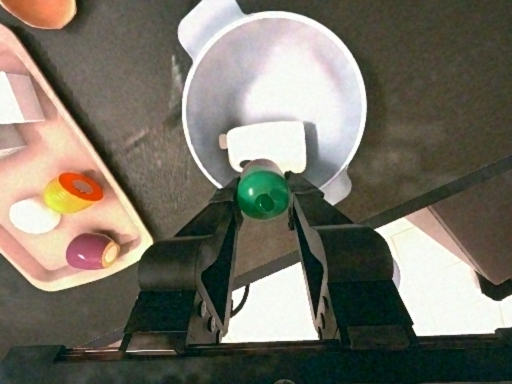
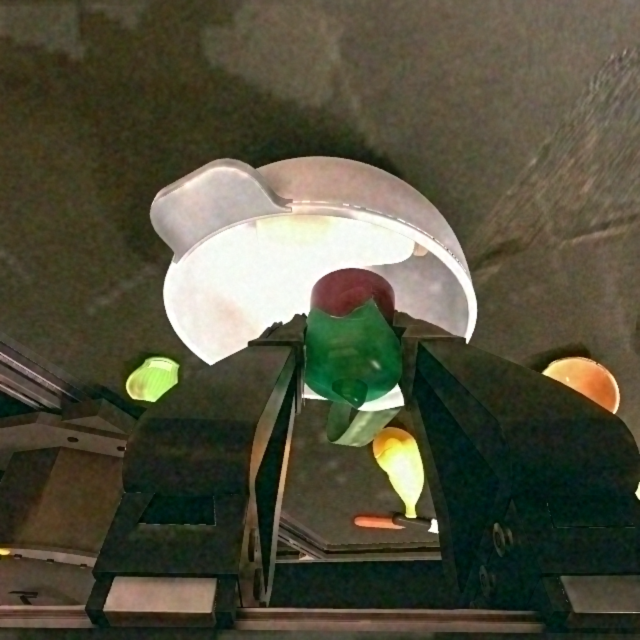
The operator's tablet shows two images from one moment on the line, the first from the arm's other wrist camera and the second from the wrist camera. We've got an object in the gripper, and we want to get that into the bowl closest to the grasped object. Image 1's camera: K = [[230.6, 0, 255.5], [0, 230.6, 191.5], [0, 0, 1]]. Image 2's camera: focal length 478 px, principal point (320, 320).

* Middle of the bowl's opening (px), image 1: (274, 121)
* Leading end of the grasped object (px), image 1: (261, 177)
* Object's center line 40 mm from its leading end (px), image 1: (264, 207)
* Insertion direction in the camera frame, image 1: [-0.01, -0.34, 0.94]
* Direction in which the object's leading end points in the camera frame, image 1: [-0.01, -0.43, 0.90]
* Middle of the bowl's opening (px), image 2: (318, 327)
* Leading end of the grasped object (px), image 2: (352, 297)
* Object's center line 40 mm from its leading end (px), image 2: (350, 403)
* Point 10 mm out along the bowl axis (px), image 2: (316, 348)
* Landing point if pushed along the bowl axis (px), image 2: (352, 269)
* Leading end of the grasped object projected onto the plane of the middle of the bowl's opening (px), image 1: (261, 172)
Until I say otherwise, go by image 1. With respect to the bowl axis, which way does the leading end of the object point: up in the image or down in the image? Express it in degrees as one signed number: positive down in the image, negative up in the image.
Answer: -5
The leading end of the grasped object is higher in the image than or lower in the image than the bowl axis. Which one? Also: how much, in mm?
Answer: Lower, 35.0 mm
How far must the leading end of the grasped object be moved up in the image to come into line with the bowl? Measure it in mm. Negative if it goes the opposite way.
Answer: 35.0
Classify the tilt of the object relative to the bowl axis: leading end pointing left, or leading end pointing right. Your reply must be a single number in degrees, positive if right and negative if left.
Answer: 0
